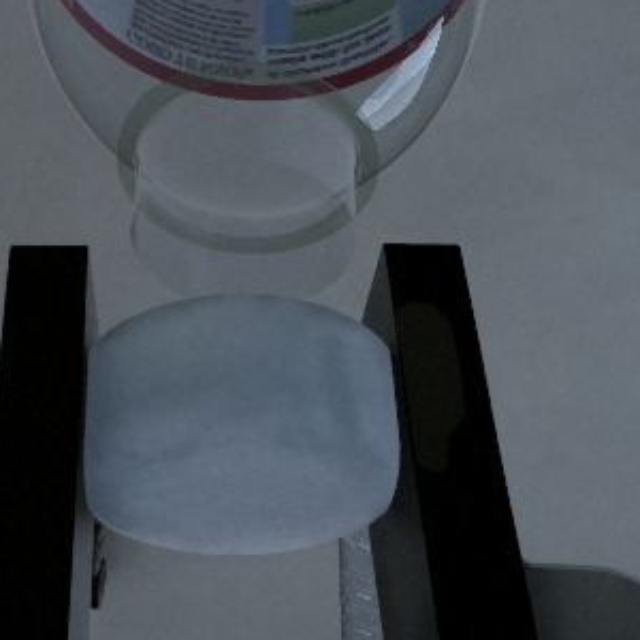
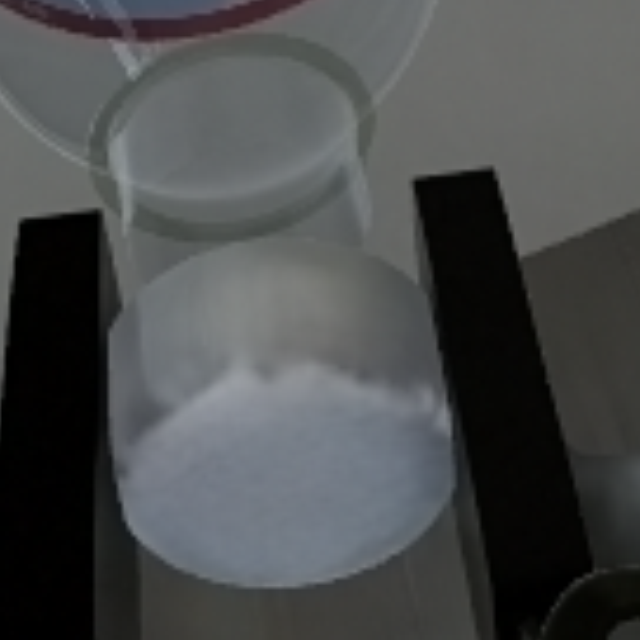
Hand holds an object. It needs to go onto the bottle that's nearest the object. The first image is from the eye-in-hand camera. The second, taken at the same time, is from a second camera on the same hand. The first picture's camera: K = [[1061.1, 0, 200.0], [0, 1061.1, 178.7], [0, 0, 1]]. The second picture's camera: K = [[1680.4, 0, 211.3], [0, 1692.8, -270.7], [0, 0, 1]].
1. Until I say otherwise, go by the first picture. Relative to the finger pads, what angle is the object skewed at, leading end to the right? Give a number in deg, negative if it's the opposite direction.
1
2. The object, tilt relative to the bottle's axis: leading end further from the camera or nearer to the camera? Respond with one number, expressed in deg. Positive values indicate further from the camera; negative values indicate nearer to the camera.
-5
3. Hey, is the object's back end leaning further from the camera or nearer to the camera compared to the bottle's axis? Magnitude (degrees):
5 deg further
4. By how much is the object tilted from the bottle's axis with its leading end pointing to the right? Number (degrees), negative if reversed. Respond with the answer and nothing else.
-4
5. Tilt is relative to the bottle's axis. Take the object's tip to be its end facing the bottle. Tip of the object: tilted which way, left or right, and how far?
4° to the left
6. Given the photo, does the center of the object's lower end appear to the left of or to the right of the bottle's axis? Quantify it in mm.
0.1 mm right
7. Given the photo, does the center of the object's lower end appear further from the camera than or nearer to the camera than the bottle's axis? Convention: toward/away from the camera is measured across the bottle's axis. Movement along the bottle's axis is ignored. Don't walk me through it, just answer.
Further
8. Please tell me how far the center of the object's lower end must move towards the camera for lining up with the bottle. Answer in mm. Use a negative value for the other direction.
2.0
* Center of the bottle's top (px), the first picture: (242, 239)
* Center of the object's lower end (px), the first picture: (236, 377)
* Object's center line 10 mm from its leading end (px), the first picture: (239, 483)
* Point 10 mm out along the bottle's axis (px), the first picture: (238, 321)
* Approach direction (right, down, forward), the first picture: [0.07, -0.71, 0.70]
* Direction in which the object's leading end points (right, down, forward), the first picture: [-0.01, -0.77, 0.64]
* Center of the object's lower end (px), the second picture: (274, 359)
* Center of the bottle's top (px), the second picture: (249, 230)
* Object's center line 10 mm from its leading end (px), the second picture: (285, 465)
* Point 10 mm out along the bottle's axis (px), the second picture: (268, 324)
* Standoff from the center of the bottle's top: 14.8 mm
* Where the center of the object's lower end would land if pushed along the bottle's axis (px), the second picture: (246, 215)
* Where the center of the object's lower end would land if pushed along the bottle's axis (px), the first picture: (243, 253)
